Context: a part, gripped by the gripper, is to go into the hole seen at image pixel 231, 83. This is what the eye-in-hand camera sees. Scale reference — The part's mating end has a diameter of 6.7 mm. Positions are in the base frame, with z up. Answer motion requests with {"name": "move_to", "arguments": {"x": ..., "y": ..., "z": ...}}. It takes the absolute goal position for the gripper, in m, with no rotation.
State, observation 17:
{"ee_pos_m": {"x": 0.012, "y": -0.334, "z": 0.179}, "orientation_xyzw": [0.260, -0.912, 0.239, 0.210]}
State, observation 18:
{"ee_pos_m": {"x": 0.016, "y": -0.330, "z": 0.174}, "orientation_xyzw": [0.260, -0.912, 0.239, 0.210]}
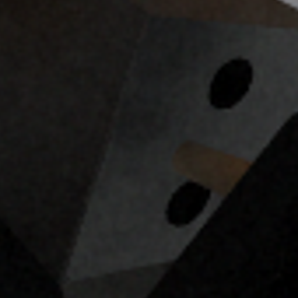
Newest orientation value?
[0.260, -0.912, 0.239, 0.210]

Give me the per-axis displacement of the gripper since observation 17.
{"x": 0.004, "y": 0.004, "z": -0.005}

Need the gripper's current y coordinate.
-0.330 m
